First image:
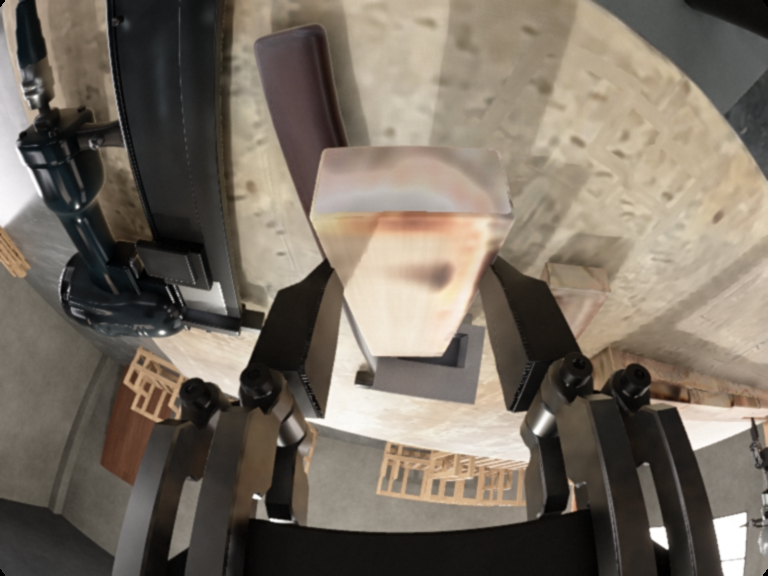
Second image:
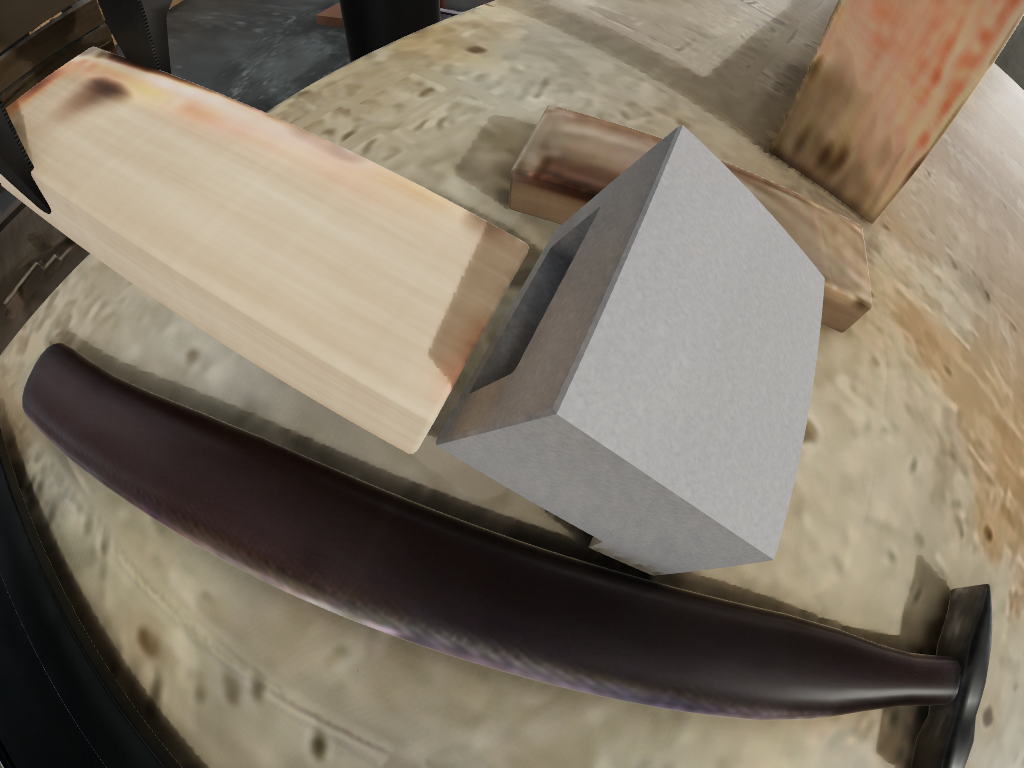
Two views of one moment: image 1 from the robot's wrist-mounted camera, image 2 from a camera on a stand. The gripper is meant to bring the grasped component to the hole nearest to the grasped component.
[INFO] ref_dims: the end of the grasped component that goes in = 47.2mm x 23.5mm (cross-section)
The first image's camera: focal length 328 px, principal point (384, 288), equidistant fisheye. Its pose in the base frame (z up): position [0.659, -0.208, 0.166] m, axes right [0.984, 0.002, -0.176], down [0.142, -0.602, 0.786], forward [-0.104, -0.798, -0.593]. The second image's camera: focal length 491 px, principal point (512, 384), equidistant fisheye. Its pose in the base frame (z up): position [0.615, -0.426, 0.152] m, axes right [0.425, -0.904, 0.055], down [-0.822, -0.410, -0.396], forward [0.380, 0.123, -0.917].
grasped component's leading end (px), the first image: (407, 339)
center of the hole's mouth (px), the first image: (432, 346)
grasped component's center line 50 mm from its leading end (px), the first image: (408, 317)
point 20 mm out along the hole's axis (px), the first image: (435, 345)
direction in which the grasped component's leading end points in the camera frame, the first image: [0.06, 0.39, 0.92]
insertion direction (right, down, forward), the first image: [0.07, 0.22, 0.97]
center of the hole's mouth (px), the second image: (536, 297)
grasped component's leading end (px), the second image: (473, 348)
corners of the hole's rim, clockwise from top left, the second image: (551, 247), (601, 204), (513, 372), (468, 394)
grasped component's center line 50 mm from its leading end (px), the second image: (278, 239)
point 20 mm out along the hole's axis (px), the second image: (463, 245)
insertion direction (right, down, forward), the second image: [0.80, 0.54, 0.27]
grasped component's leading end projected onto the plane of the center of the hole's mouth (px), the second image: (497, 364)
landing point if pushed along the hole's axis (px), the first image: (407, 340)

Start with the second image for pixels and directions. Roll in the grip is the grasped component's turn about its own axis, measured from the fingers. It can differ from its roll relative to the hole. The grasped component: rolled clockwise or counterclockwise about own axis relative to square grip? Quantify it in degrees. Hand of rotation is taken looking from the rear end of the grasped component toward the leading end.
clockwise, 2°

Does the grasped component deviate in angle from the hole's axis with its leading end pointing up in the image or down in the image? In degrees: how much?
up, 5°

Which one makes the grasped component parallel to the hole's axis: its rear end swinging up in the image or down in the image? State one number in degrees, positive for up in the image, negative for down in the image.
5

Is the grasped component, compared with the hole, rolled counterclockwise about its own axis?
yes

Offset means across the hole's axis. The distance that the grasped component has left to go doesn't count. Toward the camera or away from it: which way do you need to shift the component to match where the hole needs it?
Away

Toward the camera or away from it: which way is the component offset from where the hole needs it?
Toward

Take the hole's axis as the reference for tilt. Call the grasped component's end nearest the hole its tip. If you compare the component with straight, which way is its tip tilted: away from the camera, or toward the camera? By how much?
Toward the camera, 8 degrees

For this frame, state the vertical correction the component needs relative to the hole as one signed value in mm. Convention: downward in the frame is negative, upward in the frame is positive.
+16.9 mm

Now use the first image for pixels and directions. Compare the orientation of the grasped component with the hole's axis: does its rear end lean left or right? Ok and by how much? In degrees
right, 1°

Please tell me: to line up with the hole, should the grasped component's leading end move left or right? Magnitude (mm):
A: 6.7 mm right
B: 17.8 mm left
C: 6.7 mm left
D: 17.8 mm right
D

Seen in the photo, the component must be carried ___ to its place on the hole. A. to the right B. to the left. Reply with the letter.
A
